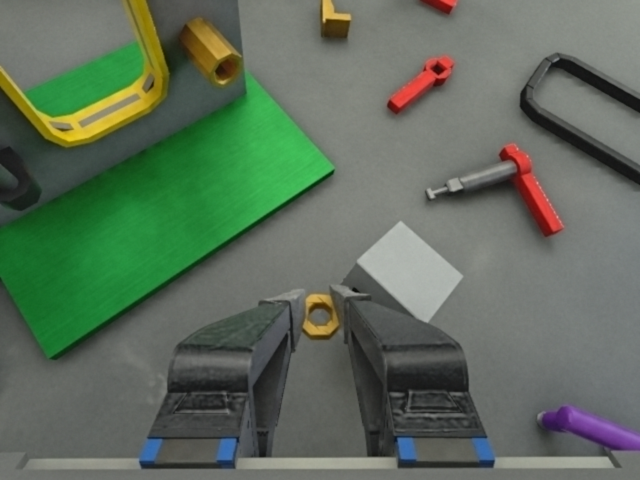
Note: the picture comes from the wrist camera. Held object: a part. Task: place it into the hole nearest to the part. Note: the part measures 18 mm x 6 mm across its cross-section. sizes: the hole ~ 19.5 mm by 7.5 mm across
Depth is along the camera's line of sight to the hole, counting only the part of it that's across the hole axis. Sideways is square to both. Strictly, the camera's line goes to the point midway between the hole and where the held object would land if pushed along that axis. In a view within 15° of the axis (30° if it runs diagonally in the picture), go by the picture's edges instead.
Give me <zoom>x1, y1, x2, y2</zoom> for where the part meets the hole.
<zoom>280, 250, 400, 370</zoom>
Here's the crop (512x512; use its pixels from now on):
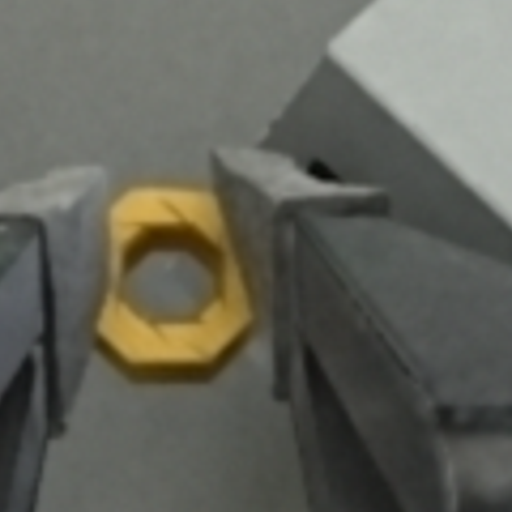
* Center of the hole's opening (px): x=370, y=237
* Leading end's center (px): x=233, y=224
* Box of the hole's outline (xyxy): [287, 154, 457, 319]
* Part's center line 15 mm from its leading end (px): x=125, y=327
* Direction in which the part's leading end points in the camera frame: [0.70, -0.60, 0.39]
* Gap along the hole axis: 10.5 mm
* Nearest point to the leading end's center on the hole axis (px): x=309, y=300
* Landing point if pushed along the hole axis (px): x=295, y=164
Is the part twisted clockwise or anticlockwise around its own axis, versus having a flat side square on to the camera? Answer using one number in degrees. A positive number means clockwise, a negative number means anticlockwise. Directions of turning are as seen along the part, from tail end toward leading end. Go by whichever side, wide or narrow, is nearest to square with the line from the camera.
-17
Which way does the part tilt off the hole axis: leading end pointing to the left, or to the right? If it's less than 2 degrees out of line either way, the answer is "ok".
ok
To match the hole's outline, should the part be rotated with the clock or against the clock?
with
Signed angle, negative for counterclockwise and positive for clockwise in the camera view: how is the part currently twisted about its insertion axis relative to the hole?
-12°
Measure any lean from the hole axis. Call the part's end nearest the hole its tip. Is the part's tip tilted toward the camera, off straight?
Yes.
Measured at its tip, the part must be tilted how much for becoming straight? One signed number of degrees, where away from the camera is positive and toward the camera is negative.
+13°
